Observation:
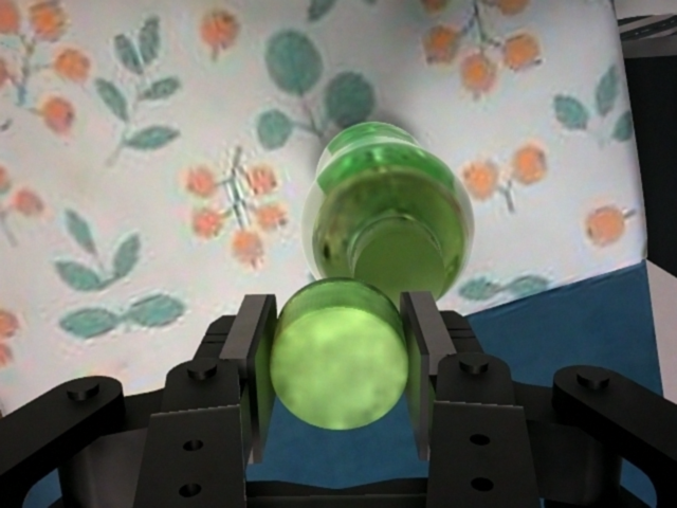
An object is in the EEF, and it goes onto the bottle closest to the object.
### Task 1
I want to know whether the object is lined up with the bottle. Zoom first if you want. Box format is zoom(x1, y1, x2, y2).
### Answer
zoom(210, 170, 520, 480)
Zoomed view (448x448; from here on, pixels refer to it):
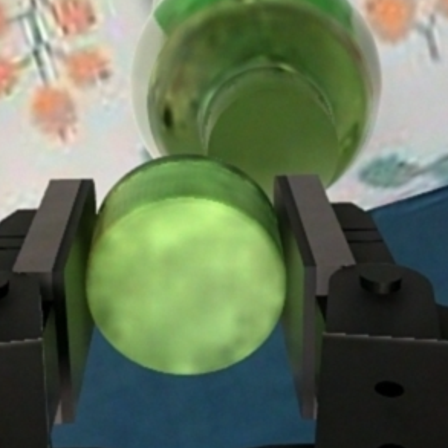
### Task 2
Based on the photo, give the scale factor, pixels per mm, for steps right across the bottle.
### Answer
5.2
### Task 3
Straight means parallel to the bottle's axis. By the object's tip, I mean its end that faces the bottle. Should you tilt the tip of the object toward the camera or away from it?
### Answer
away
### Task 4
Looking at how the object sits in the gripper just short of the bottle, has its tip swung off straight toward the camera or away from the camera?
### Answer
Its tip has swung 3.0° toward the camera.
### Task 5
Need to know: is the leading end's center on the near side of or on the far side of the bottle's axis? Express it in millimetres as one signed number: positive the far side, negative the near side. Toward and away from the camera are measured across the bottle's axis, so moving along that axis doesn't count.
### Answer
3.9
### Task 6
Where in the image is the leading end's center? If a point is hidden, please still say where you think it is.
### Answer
(186, 240)
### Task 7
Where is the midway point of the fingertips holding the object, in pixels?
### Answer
(185, 248)
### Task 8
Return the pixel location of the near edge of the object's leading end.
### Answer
(175, 153)
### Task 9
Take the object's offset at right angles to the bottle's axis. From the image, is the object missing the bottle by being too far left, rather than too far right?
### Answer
Yes
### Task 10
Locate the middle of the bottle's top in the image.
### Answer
(273, 152)
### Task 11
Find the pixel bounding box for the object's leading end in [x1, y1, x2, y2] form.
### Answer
[93, 153, 279, 323]
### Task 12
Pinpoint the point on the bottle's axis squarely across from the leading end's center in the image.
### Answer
(287, 208)
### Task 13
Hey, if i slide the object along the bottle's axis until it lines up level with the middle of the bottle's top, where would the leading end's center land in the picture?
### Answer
(188, 180)
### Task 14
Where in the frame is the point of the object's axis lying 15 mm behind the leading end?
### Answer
(186, 284)
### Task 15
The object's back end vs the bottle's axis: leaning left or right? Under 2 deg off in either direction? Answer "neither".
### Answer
neither
